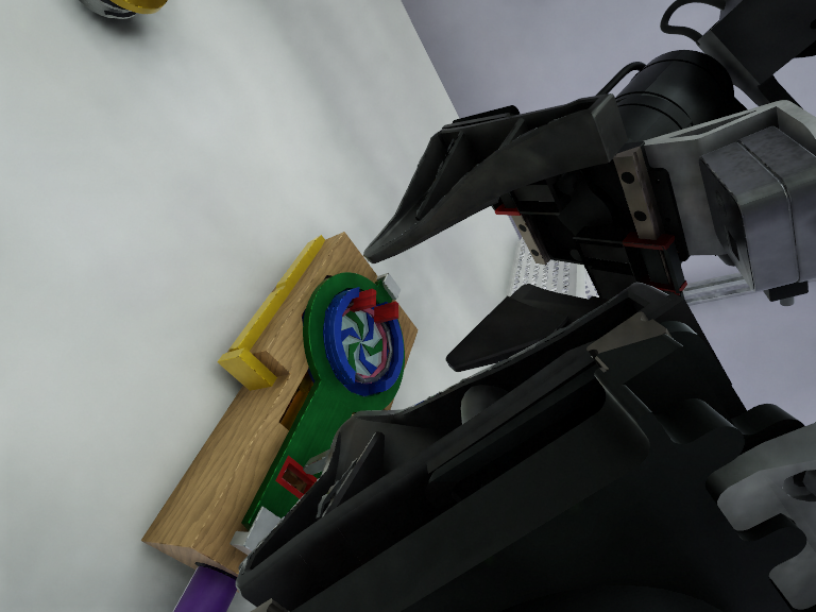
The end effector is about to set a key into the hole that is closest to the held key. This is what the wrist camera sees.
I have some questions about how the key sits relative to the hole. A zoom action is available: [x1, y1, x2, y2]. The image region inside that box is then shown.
[230, 440, 340, 550]
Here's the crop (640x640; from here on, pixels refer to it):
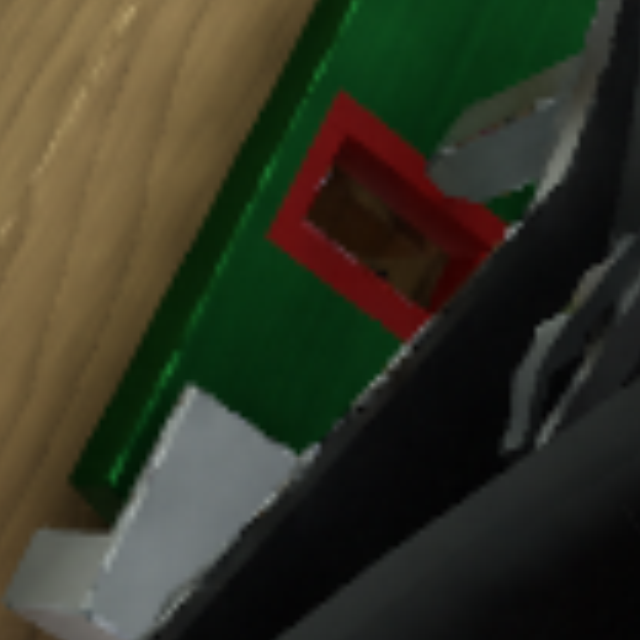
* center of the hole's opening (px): (401, 237)
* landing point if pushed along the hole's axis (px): (372, 225)
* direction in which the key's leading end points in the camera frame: [-0.75, 0.48, 0.46]
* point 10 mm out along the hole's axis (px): (491, 237)
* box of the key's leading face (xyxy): [413, 138, 558, 309]
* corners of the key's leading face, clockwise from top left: (435, 138), (558, 274), (538, 309), (413, 171)
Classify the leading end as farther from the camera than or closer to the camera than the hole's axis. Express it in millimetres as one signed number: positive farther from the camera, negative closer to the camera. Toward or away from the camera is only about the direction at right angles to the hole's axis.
-3.0
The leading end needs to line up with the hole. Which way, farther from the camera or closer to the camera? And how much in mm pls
3.0 mm farther
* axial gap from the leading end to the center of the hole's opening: 12.7 mm
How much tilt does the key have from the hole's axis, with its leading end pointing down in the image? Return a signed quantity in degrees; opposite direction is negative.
15
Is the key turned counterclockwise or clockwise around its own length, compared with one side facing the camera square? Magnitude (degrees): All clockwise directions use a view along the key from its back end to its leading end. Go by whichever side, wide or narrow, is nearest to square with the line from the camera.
28 deg counterclockwise
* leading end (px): (487, 223)
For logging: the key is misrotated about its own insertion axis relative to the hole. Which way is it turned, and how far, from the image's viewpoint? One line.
clockwise 16 degrees
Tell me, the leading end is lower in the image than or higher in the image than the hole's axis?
higher
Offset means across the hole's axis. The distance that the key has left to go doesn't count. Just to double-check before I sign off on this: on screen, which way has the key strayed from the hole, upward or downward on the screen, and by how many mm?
Upward, 0.9 mm
